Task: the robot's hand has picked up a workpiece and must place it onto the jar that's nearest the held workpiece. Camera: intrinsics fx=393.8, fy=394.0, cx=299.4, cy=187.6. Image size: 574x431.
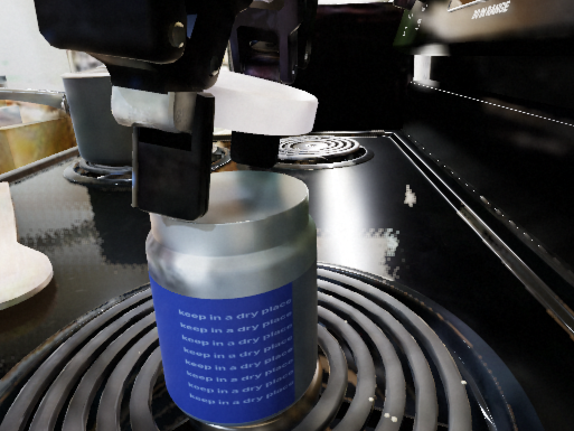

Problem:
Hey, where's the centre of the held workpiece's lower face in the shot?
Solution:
(224, 110)
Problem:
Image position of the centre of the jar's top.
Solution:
(230, 191)
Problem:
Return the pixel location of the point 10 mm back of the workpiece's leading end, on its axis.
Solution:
(228, 82)
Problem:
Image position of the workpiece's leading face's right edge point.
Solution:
(311, 126)
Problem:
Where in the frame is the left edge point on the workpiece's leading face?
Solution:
(126, 92)
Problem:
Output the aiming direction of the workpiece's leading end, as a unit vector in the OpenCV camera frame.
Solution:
[-0.21, 0.93, 0.31]
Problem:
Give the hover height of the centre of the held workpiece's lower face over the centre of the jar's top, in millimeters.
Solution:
29.1 mm
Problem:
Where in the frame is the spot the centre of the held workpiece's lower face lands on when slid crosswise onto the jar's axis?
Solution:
(223, 112)
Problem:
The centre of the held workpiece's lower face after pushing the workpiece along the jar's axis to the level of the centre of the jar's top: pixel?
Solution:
(231, 185)
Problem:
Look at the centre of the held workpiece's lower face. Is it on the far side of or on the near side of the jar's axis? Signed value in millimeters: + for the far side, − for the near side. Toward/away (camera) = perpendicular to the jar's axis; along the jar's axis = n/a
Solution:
6.7
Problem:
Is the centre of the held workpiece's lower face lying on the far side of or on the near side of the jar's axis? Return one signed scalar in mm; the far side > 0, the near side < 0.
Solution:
6.7
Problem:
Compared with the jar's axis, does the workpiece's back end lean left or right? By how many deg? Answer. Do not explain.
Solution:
right, 14 degrees
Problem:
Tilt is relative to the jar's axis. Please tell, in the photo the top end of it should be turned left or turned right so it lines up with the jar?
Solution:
left
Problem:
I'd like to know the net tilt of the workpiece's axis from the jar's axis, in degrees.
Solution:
14 degrees
